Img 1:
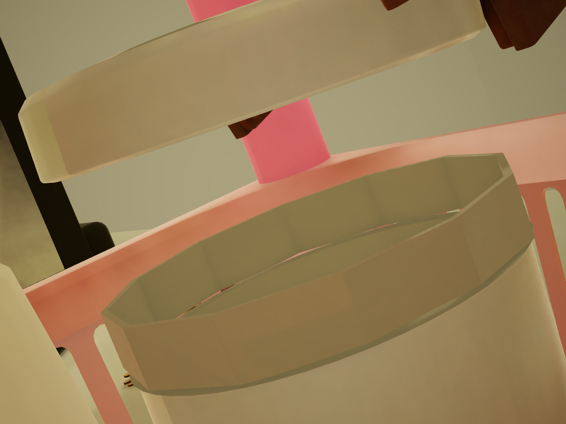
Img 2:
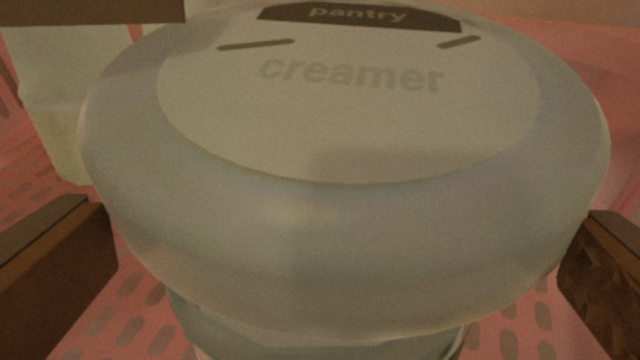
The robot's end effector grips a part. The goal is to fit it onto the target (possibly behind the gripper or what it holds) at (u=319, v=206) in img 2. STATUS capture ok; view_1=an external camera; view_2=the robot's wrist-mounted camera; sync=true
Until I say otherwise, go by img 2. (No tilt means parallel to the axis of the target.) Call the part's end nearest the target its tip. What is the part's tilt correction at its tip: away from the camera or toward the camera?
The tip needs 3.1° toward the camera.
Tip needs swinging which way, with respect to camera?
Toward the camera.
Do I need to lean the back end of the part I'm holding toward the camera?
No.
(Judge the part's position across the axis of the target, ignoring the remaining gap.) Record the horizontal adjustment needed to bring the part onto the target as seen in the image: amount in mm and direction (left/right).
5 mm left
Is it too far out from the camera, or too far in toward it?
Too far in toward the camera, 7 mm.
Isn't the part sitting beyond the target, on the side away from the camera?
No
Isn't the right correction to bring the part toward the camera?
No
